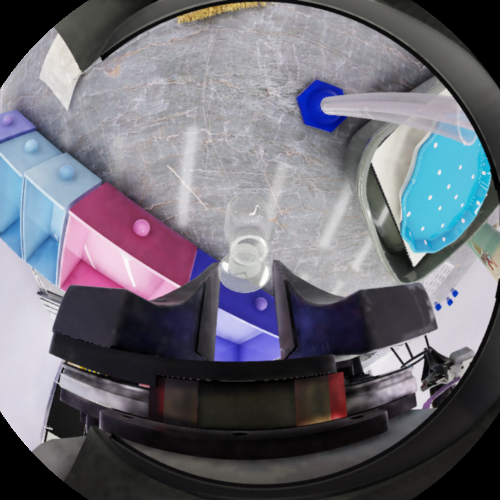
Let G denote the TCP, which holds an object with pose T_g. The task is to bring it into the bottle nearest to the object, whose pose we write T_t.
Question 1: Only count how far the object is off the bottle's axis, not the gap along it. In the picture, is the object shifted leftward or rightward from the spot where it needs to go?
It's shifted leftward.
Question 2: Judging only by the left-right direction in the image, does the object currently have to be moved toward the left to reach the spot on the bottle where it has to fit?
No
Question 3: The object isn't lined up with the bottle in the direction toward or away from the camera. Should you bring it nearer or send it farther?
Farther
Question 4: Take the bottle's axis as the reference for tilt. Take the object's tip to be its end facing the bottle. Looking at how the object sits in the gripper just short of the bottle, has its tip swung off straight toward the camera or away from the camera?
Its tip has swung 4° away from the camera.
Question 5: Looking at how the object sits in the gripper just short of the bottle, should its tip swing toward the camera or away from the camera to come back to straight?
Its tip should swing 4° toward the camera.
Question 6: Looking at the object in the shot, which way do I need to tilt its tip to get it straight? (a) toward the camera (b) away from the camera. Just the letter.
a
